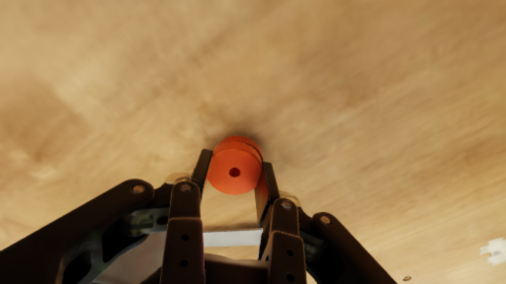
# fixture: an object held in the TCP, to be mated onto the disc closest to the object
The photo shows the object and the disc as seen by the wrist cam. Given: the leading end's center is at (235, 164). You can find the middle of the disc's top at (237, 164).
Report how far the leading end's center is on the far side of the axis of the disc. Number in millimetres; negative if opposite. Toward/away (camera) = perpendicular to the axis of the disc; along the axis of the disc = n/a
-2

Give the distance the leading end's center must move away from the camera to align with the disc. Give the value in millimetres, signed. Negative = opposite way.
2
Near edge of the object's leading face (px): (236, 141)
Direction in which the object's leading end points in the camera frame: [-0.04, -0.45, 0.89]
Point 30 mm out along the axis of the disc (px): (235, 194)
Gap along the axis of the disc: 2 mm
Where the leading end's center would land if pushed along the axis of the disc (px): (235, 162)
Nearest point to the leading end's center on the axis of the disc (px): (237, 166)
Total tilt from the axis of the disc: 1.4 degrees
